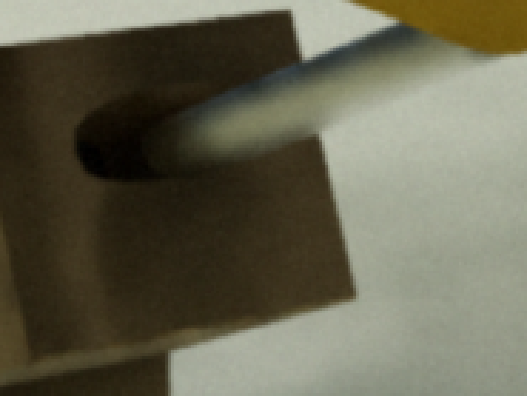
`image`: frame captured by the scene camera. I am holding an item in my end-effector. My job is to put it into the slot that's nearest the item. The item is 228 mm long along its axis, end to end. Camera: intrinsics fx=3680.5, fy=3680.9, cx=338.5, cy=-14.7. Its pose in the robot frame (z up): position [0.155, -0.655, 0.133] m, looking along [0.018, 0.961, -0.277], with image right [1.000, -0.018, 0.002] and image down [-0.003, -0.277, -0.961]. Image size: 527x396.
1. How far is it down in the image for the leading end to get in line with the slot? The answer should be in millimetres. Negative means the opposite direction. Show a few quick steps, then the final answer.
Leading end at x=182, y=150, slot at x=170, y=131
Gap along the axis ≈ 1.0 mm
Pushed straight in, it lands at x=175, y=152
Its miss has a component of 22.3 px down in the image
Scale that way ≈ 12.21 px/mm
Offset = 22.3 / 12.21 = 1.8 mm
Answer: -1.8
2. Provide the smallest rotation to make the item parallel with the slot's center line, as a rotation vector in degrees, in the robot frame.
[2, 1, 0]
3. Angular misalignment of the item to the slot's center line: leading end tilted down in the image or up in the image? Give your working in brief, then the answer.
Leading end at x=182, y=150
20 mm back along its center line: x=332, y=88
If it were straight, that would be at x=335, y=97
The difference has a component of 9.6 px up in the image
At about 12.88 px/mm, that's 9.6 / 12.88 = 0.7 mm
Its tail end leans asin(0.7 / 20) = 2° that way, so its leading end points down in the image
Answer: Down
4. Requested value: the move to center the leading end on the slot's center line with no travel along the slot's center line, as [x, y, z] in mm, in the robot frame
[-0.4, 0.7, 1.6]
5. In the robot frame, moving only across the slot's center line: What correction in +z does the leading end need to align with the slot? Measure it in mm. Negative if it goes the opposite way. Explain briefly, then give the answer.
Move down in the image ≈ -1.8 mm, along [0.33, -0.29, -0.90]
Move away from the camera ≈ 0.2 mm, along [0.72, 0.69, 0.04]
z: -1.8 × -0.9 + 0.2 × 0.04 = 1.6 mm
Answer: 1.6
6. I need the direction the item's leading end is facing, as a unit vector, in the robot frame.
[-0.60, 0.65, -0.47]
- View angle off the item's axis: 39°
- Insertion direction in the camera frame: [-0.62, 0.24, 0.74]
